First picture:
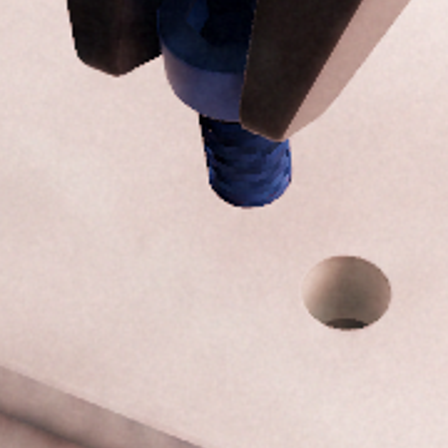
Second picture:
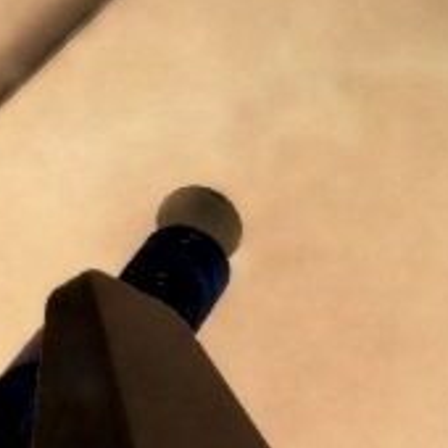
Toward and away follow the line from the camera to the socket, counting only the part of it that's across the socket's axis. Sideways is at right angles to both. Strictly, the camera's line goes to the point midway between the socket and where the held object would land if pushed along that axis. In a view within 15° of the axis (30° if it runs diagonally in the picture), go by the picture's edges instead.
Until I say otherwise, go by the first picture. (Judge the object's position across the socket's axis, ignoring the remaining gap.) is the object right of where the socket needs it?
no

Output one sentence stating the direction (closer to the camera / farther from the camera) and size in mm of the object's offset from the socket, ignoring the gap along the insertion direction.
The object is 2 mm farther from the camera.

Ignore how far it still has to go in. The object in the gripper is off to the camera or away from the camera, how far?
Away from the camera, 2 mm.

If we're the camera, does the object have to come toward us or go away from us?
toward us

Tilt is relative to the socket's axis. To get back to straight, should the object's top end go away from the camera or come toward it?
Away

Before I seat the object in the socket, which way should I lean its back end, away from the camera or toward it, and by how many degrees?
Away from the camera, by 3 degrees.
